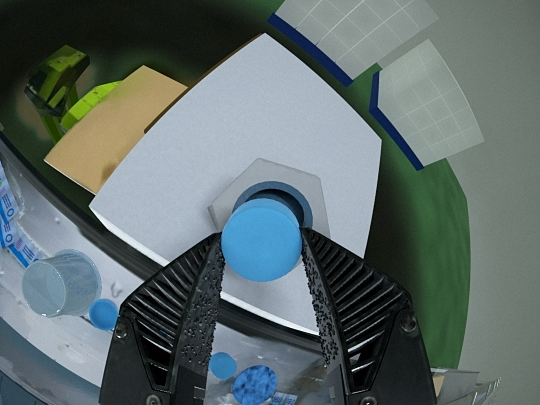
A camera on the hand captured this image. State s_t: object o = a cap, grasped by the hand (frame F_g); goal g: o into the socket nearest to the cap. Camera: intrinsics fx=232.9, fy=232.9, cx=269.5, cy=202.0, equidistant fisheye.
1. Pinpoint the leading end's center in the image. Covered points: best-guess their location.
(263, 235)

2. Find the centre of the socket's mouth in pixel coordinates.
(271, 221)

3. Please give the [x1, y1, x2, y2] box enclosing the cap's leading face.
[226, 198, 299, 268]

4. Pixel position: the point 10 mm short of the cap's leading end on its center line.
(261, 242)

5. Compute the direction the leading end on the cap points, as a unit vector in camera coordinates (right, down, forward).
[0.03, -0.16, 0.99]

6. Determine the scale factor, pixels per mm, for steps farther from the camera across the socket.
1.7

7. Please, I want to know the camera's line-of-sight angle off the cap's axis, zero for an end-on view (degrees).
18

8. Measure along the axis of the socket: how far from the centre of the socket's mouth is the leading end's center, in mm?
28.9 mm

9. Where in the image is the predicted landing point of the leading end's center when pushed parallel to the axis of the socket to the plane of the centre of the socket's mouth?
(267, 216)

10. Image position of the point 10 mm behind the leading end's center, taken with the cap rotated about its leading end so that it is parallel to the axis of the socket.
(261, 243)

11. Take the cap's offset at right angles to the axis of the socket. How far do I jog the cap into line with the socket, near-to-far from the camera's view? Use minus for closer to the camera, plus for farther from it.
+2.6 mm

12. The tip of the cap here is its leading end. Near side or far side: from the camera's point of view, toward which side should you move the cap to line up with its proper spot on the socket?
Far side

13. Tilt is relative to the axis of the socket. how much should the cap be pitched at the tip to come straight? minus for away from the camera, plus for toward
+4°

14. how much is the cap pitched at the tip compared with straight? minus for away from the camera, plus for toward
-4°

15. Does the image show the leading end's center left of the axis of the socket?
Yes

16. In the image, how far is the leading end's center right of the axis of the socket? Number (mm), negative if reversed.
-3.0
